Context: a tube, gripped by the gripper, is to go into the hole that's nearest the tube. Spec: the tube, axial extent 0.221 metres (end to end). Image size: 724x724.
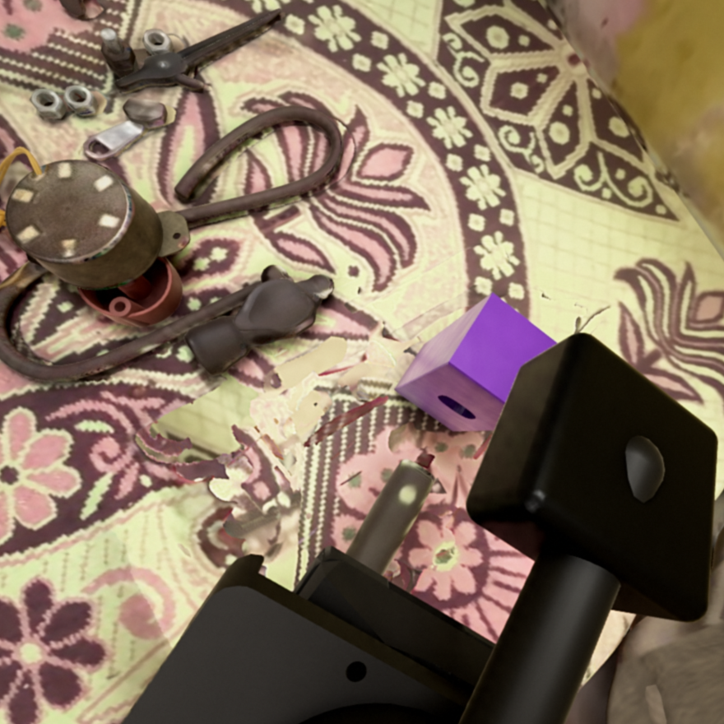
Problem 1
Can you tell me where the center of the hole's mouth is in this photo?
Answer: (456, 407)
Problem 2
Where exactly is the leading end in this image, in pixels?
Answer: (419, 467)
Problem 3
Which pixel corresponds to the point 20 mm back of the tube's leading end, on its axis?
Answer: (397, 505)
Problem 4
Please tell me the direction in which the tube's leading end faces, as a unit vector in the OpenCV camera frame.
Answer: [0.50, -0.80, 0.33]
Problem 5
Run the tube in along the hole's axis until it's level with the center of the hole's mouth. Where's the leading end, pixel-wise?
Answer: (454, 409)
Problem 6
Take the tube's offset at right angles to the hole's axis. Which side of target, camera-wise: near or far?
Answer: Far.
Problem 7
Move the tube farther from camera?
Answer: No
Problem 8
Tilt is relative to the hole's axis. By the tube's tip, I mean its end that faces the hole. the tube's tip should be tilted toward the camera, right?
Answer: yes
